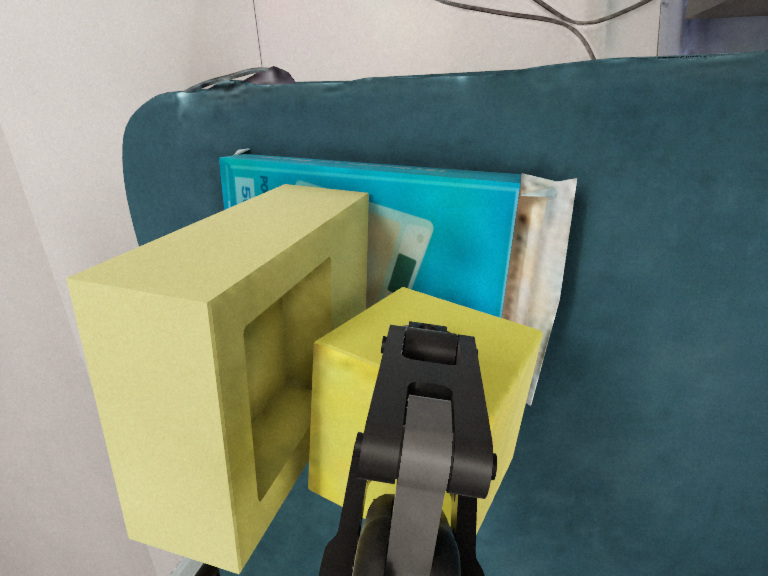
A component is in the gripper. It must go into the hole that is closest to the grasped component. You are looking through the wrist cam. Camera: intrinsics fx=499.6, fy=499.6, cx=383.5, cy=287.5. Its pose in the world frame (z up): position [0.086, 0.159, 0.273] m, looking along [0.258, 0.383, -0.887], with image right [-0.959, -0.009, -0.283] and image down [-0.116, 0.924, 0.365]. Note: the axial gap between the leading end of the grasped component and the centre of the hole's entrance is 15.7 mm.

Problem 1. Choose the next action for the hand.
Tilt the component's tail end 10° toward the top of the picture and 9° further from the camera, pivoting on its leading end. Shift the component 31.6 mm nearer to the camera. Then guide it straight in.

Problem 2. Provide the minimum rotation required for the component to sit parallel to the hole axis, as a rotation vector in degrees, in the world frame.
[0, -13, 3]

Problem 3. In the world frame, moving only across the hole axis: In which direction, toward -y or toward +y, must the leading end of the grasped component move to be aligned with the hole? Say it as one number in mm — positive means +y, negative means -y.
-18.0

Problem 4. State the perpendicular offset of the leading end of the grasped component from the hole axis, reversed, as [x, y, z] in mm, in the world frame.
[-0.6, -18.0, 26.0]

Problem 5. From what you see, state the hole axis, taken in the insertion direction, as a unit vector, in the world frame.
[1.00, -0.03, 0.00]
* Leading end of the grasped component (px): (355, 380)
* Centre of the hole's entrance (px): (297, 368)
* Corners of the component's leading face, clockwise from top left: (311, 341), (399, 284), (385, 407), (305, 489)
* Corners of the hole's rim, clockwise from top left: (242, 328), (331, 254), (332, 393), (258, 504)
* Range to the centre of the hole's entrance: 20.7 cm
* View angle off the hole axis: 68°
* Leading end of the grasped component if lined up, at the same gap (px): (334, 376)
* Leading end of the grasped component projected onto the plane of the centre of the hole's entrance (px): (323, 373)
